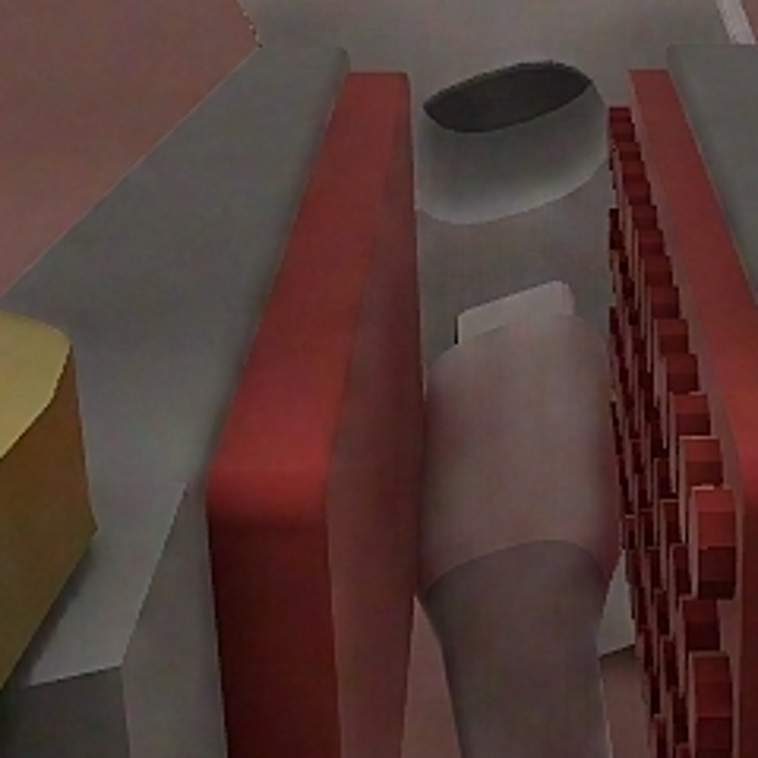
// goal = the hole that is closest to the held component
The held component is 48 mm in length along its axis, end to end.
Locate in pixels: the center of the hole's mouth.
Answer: (503, 144)
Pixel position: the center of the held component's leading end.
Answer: (514, 305)
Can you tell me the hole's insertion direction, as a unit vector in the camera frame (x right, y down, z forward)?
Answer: [-0.06, -0.52, 0.86]
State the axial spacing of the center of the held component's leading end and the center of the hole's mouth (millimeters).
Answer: 11.0
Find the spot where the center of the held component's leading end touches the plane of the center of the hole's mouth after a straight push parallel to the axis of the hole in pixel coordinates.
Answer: (515, 231)
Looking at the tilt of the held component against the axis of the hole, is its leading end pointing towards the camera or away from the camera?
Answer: towards
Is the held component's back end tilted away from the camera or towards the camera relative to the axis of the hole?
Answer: away
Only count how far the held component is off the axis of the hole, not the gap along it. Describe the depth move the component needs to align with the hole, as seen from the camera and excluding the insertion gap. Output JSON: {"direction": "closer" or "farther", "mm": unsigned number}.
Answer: {"direction": "closer", "mm": 5.5}
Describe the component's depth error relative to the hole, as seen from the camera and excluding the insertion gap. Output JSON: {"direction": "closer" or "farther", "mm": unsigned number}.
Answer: {"direction": "farther", "mm": 5.5}
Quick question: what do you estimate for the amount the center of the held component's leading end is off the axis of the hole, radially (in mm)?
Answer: 5.6
